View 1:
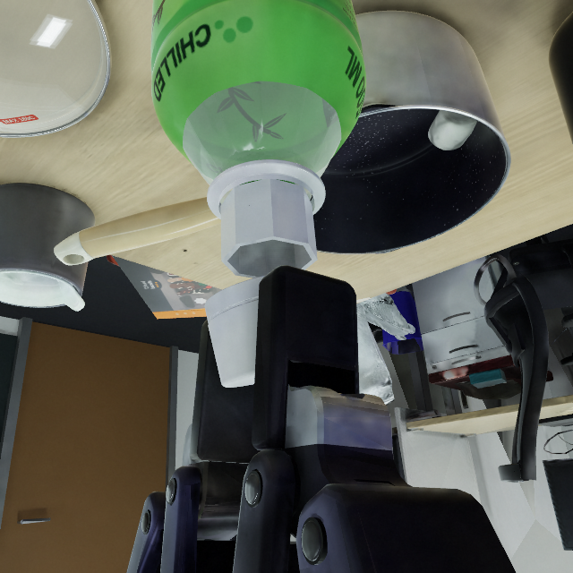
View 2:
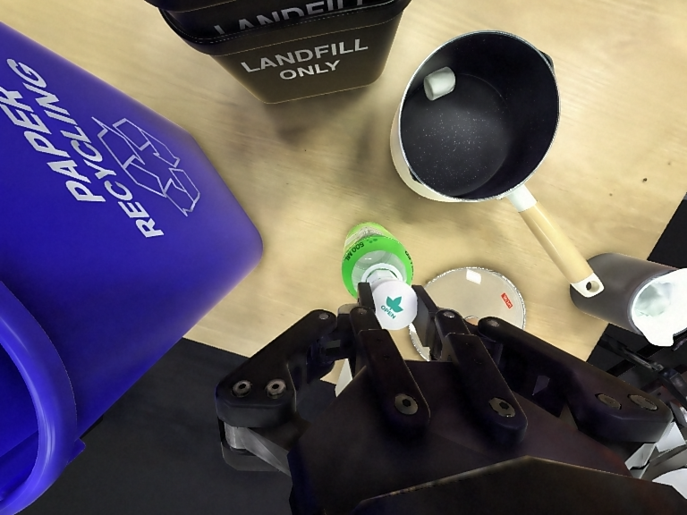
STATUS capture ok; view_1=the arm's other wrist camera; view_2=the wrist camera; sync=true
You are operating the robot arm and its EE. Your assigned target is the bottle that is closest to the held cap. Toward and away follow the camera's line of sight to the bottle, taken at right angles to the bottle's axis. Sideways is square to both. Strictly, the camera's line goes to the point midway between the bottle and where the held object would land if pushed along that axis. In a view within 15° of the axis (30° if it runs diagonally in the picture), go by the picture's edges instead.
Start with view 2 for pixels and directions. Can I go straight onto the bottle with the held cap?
Not yet. Tilt the held cap's back end 7 deg left and 12 deg away from the camera, pivoting on its leading end. Move the held cap 2.2 mm toward the camera. Then guide it straight on.
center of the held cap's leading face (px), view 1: (263, 292)
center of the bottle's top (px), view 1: (269, 260)
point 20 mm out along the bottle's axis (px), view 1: (274, 334)
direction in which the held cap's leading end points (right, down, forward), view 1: [-0.25, -0.94, 0.25]
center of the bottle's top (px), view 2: (384, 292)
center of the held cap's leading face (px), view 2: (387, 299)
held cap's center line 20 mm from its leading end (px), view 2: (393, 304)
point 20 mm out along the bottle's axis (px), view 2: (388, 303)
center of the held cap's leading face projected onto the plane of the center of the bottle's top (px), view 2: (386, 295)
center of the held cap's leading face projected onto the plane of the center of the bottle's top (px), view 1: (261, 260)
